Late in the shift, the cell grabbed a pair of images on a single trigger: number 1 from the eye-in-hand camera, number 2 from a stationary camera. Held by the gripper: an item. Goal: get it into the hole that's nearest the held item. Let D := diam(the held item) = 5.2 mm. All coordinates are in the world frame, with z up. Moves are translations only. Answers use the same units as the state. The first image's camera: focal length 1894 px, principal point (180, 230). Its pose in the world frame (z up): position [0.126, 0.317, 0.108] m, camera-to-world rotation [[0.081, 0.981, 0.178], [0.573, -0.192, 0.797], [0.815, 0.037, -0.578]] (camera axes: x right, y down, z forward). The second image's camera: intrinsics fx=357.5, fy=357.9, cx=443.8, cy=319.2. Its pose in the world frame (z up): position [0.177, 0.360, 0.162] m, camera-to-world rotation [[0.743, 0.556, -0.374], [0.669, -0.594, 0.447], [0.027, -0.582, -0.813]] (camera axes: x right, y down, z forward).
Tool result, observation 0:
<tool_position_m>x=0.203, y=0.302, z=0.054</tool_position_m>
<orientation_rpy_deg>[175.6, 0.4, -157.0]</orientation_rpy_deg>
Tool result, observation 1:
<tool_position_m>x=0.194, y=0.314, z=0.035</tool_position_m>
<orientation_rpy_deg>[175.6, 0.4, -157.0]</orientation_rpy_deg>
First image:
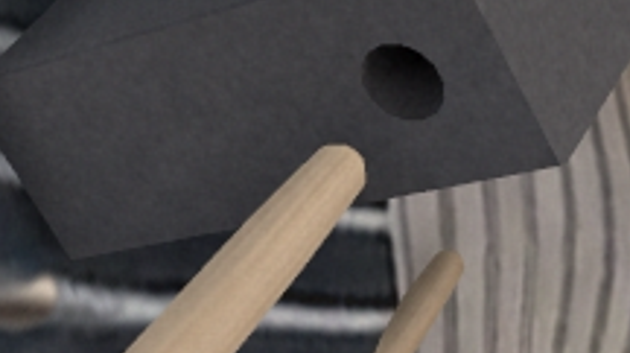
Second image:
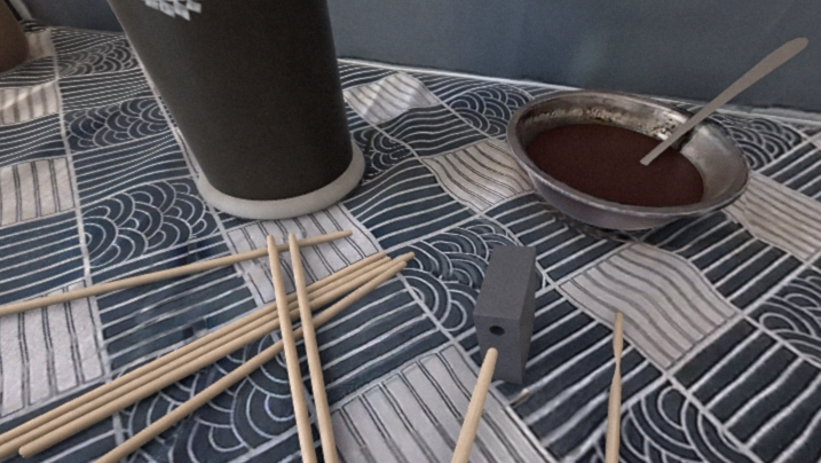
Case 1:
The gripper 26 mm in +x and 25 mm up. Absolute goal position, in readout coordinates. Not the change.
x=0.220, y=0.314, z=0.060

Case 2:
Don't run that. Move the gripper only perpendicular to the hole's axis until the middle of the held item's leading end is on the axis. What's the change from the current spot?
x=0.000, y=0.000, z=0.000

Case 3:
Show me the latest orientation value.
[175.6, 0.4, -157.0]
